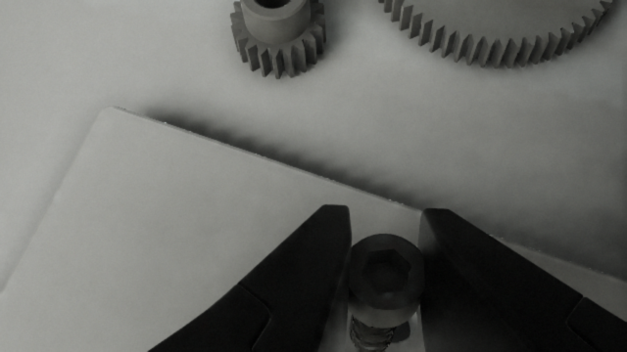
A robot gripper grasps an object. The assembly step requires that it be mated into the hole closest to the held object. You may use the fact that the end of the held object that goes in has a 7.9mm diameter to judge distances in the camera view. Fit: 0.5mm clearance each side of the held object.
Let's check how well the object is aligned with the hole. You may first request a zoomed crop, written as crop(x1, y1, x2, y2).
crop(280, 182, 450, 352)
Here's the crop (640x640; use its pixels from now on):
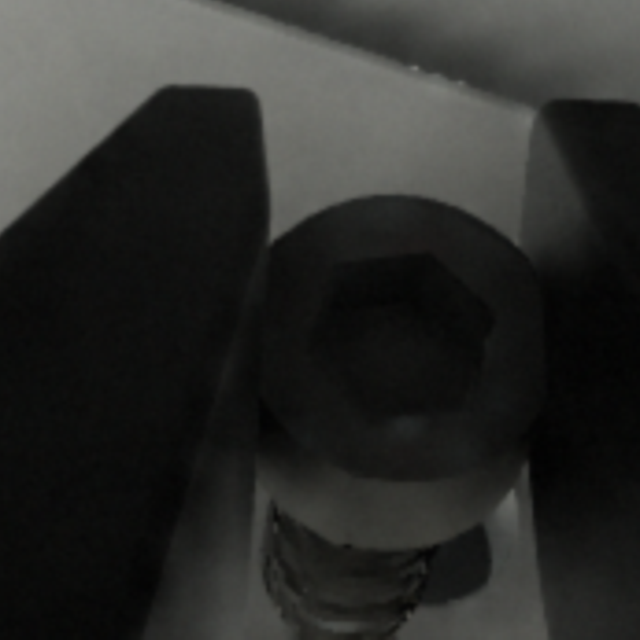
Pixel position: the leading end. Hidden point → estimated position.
(342, 567)
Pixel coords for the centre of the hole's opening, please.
(427, 513)
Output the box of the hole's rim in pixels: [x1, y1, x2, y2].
[338, 426, 515, 603]
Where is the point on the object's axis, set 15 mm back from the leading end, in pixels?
(370, 454)
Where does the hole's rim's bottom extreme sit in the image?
(430, 603)
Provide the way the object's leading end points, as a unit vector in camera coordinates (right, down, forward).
[-0.01, 0.51, 0.86]
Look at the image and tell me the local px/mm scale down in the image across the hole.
19.6
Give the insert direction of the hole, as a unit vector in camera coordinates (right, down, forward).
[0.04, 0.37, 0.93]
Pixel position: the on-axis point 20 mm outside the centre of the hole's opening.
(457, 433)
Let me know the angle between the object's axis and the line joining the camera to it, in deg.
19
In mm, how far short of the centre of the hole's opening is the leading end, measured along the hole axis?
Hard to tell from nearly end-on: probably 0 to 15 mm. A side view would help.
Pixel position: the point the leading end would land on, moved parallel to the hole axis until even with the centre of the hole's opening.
(336, 592)
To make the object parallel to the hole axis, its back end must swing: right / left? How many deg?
3° left
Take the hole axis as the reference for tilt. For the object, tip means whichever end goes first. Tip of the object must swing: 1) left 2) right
2
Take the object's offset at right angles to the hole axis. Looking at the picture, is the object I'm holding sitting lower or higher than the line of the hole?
lower
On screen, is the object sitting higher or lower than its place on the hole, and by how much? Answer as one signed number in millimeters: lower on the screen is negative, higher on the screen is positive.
-3.9 mm
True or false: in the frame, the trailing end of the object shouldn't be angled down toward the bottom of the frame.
False
